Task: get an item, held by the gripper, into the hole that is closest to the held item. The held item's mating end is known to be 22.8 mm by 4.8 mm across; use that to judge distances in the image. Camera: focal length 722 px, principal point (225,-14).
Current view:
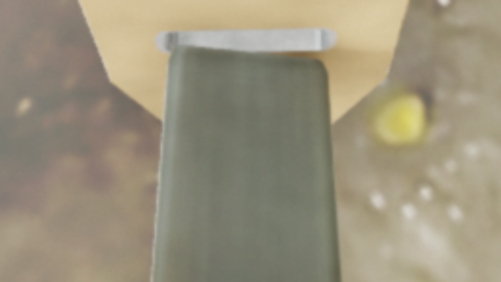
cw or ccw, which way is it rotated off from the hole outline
cw
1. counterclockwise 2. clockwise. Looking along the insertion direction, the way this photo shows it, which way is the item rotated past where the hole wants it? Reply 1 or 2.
2
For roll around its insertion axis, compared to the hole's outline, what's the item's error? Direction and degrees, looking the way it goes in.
Clockwise 13°
